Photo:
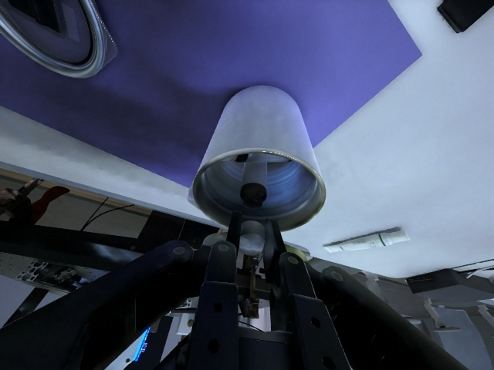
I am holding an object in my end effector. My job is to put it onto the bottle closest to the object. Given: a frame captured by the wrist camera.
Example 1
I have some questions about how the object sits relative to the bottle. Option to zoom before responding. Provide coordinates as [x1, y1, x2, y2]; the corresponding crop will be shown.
[190, 170, 290, 270]
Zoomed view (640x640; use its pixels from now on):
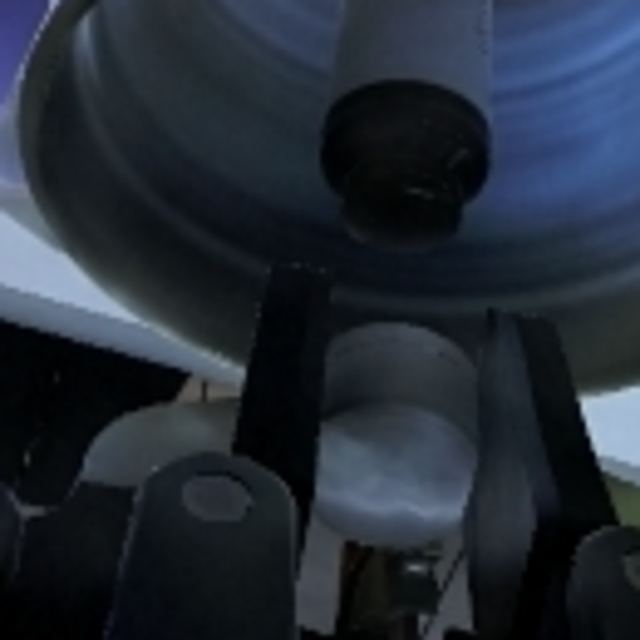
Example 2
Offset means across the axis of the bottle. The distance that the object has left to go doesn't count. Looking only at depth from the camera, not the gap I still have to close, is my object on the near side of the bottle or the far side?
It's on the far side.
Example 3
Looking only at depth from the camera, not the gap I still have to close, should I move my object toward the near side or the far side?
Toward the near side.
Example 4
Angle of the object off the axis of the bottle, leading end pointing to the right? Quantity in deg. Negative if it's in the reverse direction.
-1
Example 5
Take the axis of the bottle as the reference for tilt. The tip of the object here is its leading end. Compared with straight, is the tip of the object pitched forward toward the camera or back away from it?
The tip is pitched back away from the camera.
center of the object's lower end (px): x=391, y=394
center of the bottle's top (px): x=400, y=218
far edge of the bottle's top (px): x=398, y=254
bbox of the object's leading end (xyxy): [301, 321, 481, 462]
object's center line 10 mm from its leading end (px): x=389, y=456
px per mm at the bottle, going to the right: 7.5
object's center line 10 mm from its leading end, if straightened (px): x=385, y=476
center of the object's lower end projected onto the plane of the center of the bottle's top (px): x=402, y=226
